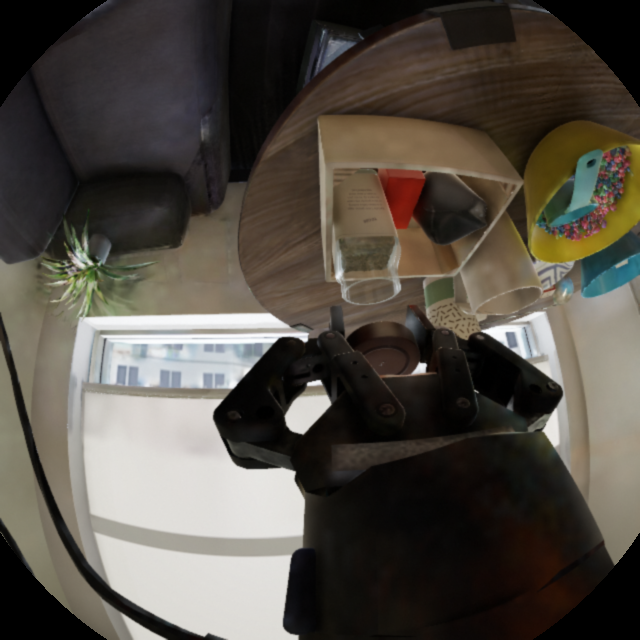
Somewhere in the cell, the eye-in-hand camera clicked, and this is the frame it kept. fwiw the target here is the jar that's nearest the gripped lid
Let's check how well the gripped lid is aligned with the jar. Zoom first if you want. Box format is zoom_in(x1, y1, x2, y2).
zoom_in(310, 230, 480, 400)
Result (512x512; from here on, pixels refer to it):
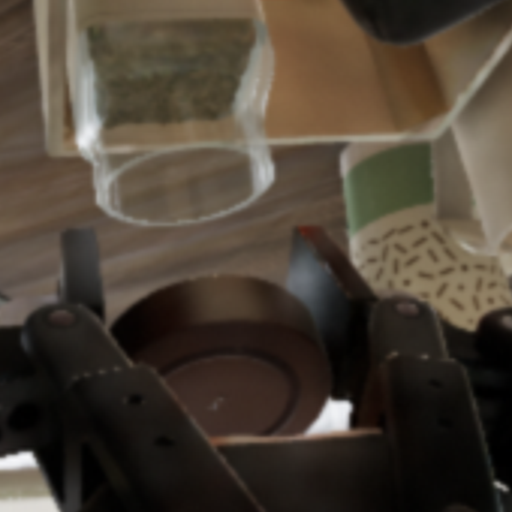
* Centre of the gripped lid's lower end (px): (208, 358)
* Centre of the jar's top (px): (186, 188)
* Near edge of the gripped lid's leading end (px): (193, 275)
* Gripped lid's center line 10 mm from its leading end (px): (216, 396)
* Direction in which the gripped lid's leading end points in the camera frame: [0.02, -0.65, 0.76]
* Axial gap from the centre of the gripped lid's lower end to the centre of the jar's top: 37 mm
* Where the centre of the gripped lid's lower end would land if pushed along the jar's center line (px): (182, 187)
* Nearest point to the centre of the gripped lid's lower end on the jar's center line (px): (212, 358)

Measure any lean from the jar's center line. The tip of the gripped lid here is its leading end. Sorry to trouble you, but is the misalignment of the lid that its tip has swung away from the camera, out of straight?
Yes

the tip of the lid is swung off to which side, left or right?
left

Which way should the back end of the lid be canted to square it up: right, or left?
It should be canted left.
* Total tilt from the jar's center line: 29 degrees
